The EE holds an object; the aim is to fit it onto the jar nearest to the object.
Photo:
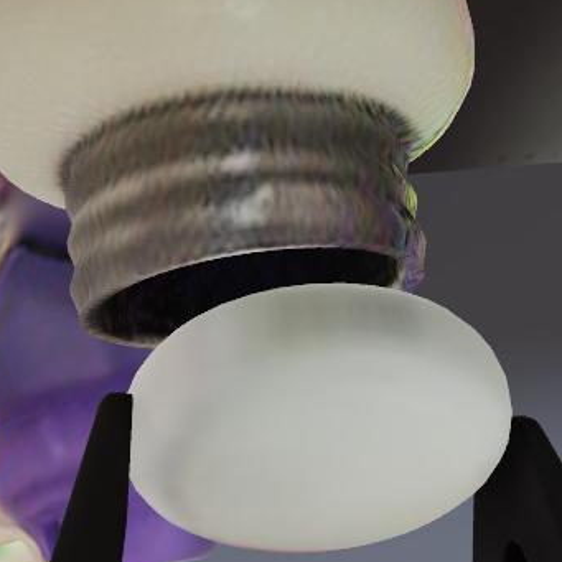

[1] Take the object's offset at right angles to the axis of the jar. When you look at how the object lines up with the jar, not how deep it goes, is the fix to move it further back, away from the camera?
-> No

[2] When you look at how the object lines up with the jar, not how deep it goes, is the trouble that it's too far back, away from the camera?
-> Yes

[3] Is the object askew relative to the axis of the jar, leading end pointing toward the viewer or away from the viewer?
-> Away

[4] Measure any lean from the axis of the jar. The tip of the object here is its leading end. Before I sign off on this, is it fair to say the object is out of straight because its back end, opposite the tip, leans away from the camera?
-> No

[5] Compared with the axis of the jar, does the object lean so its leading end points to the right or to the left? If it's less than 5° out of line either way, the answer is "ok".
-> ok

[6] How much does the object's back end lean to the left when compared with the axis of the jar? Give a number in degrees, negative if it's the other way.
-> 3.5

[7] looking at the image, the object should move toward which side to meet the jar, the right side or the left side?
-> the left side

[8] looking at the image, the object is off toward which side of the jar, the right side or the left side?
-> the right side

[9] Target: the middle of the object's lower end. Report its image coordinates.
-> (313, 380)

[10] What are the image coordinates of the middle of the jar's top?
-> (256, 302)

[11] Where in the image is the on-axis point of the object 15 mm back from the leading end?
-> (323, 482)

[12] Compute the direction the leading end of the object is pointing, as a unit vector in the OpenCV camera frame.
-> [-0.09, -0.71, 0.70]

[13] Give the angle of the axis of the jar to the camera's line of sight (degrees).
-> 74.3°

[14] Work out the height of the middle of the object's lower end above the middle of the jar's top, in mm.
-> 11.3 mm

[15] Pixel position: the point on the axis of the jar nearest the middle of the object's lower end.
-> (267, 383)

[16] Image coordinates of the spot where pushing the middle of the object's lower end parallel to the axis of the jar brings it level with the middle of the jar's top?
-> (300, 301)

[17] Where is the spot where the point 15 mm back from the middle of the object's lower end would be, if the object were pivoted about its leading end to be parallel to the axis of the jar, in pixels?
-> (331, 494)

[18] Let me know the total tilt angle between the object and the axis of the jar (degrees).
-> 22.6°
